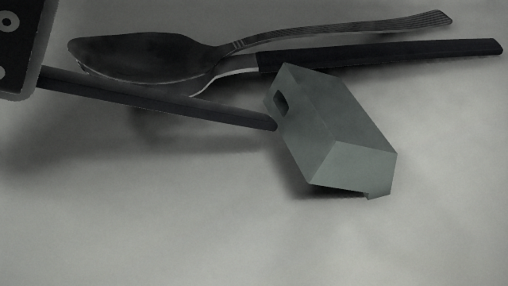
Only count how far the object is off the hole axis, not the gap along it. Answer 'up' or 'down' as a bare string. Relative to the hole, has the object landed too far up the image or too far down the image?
down

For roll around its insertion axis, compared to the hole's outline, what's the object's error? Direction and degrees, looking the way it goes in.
Counterclockwise 14°
